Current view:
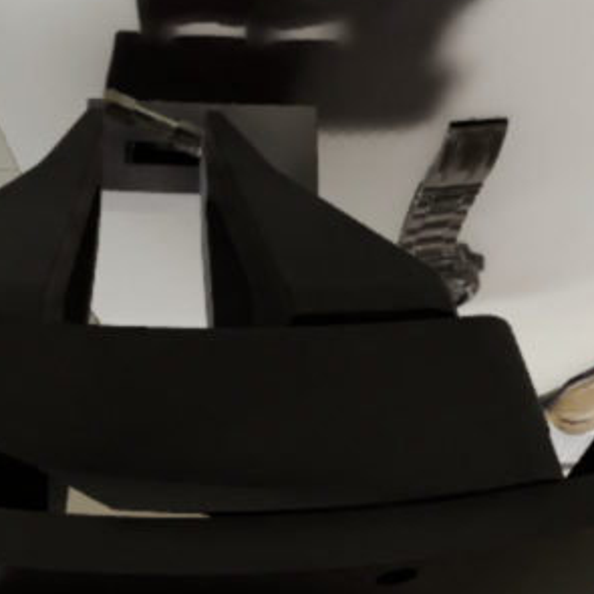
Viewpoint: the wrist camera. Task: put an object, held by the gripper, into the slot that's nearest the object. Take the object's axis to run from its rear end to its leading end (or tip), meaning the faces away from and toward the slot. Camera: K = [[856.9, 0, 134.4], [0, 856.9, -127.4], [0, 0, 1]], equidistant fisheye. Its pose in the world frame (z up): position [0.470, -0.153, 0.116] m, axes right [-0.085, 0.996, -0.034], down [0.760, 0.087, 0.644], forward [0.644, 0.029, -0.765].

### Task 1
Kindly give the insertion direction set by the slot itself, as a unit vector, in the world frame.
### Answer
[0.95, 0.04, -0.32]
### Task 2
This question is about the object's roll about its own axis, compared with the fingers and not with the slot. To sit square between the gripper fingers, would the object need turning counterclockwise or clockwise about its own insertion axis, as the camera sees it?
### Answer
Counterclockwise
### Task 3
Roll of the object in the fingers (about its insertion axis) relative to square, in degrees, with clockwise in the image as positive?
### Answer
23°
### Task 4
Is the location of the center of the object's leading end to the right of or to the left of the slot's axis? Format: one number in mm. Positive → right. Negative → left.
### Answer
-6.8
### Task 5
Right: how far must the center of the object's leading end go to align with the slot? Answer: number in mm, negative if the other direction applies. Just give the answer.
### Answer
6.8
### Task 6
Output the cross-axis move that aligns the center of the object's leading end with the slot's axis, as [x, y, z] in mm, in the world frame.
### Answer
[0.7, 7.0, 3.0]
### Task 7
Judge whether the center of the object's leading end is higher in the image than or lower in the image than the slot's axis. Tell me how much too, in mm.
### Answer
higher, 3.5 mm
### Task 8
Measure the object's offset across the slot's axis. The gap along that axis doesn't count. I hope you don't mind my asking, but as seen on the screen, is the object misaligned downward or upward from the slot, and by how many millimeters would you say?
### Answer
Upward, 3.5 mm
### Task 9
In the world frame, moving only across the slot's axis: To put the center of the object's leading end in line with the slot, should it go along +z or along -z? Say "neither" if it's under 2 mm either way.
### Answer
+z
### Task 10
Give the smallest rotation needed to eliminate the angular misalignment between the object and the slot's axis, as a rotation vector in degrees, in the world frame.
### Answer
[0, 6, 0]
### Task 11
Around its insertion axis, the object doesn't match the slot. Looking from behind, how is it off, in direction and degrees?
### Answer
Clockwise by 23°
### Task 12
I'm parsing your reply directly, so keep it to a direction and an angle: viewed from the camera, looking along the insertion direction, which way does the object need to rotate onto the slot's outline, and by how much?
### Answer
counterclockwise 23°
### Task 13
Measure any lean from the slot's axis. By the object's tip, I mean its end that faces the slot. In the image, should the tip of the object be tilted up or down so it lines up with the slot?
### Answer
up
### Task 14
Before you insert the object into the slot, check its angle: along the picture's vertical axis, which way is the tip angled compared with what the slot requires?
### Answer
Down
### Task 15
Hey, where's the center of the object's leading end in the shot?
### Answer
(153, 133)
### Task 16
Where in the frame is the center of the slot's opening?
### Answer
(187, 154)
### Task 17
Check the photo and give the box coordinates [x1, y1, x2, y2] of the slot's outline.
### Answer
[132, 142, 240, 166]
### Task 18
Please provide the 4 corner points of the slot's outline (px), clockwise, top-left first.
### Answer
(133, 142), (240, 146), (240, 166), (132, 162)
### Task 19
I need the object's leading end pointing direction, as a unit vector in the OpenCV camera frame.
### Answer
[-0.03, 0.61, 0.79]
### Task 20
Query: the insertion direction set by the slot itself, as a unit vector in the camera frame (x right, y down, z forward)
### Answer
[-0.03, 0.52, 0.86]
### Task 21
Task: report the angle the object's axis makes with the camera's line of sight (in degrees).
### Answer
20°
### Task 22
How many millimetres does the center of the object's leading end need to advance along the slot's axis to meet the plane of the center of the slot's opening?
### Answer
Hard to tell when looking along the axis: about 0 to 10 mm. A look from the side would settle it.
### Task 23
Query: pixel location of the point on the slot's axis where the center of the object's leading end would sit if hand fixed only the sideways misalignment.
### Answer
(188, 150)
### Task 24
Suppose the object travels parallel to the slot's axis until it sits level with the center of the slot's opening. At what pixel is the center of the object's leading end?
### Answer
(152, 137)
